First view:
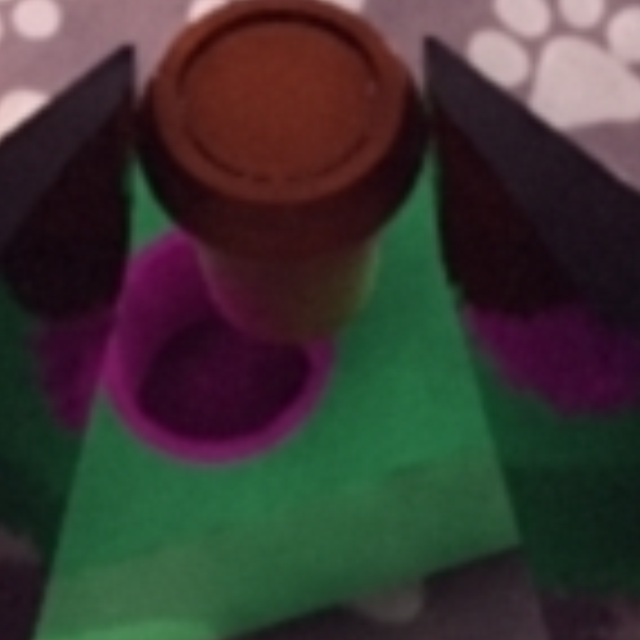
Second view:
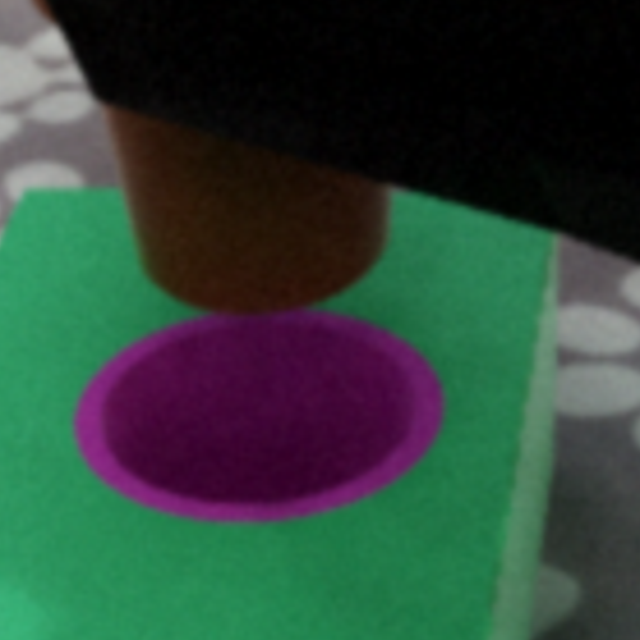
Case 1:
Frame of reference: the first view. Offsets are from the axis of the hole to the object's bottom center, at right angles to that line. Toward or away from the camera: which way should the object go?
Toward the camera
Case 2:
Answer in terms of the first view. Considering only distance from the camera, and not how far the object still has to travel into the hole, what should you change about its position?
Move it closer to the camera
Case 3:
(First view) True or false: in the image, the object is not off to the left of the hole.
True
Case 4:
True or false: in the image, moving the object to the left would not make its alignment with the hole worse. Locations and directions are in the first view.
True
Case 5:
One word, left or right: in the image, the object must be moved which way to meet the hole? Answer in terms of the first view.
left
